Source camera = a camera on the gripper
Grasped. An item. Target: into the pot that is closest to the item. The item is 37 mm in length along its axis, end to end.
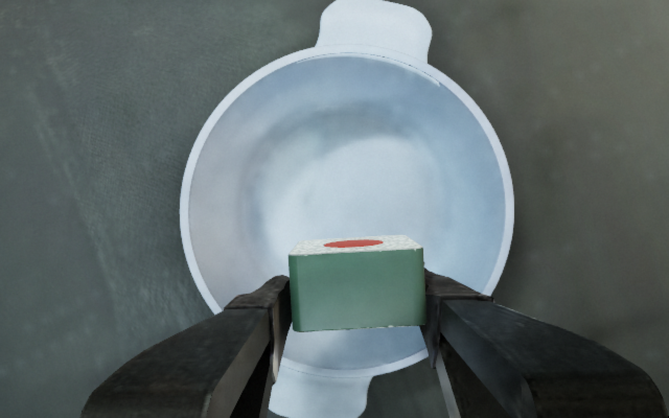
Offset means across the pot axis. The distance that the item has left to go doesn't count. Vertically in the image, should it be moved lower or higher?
Higher
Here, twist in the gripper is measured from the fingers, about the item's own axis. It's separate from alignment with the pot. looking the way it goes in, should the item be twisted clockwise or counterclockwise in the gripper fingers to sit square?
clockwise
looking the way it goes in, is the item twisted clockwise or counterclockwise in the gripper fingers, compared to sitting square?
counterclockwise
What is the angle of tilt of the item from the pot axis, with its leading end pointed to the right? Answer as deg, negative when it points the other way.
0
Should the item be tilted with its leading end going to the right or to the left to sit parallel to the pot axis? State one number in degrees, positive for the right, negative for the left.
0
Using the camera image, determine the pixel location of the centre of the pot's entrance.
[346, 213]
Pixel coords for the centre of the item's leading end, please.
[353, 267]
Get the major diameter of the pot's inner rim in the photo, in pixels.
318
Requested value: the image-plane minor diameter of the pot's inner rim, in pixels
313
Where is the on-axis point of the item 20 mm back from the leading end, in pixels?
[355, 278]
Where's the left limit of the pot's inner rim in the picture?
[187, 213]
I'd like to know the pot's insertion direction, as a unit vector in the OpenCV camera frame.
[0.01, -0.05, 1.00]
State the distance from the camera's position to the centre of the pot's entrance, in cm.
16.6 cm
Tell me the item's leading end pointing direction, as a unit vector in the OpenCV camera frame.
[0.01, -0.04, 1.00]
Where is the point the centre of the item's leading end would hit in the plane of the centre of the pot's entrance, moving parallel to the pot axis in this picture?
[352, 264]
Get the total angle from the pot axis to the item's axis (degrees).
1
